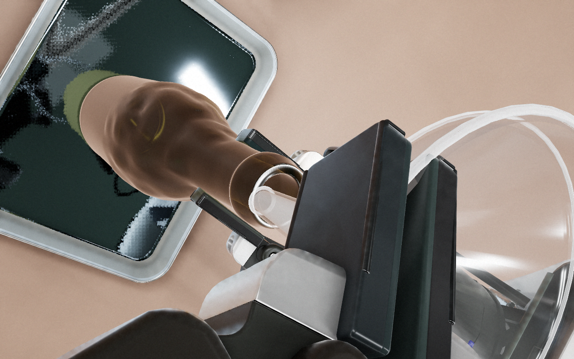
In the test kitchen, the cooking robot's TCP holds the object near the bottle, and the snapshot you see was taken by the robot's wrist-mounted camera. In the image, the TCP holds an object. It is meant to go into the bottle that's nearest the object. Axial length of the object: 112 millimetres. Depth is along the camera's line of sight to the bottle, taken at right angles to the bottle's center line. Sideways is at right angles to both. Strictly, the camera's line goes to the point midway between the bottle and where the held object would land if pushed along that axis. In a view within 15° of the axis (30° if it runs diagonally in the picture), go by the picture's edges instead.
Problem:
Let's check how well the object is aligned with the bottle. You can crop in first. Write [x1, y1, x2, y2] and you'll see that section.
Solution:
[170, 130, 340, 300]
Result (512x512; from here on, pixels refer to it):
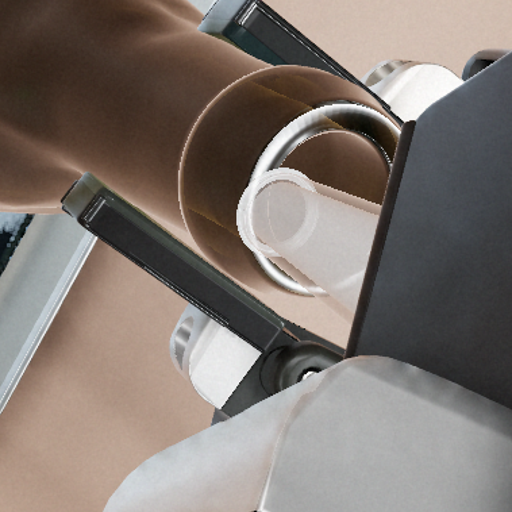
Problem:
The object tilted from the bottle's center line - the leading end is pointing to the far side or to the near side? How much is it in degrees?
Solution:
Near side, 1°
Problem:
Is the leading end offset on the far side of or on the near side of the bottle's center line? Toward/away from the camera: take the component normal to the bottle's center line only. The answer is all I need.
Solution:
Near side
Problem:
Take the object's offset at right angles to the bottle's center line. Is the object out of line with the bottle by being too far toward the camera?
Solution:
Yes
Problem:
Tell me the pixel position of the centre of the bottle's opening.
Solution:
(334, 201)
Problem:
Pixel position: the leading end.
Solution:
(275, 211)
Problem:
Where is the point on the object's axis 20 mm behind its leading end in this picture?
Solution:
(350, 253)
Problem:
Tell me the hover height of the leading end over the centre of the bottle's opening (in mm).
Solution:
2.1 mm
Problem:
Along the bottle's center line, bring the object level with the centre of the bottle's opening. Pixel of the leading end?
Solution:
(268, 207)
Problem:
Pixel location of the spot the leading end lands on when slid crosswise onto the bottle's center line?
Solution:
(341, 204)
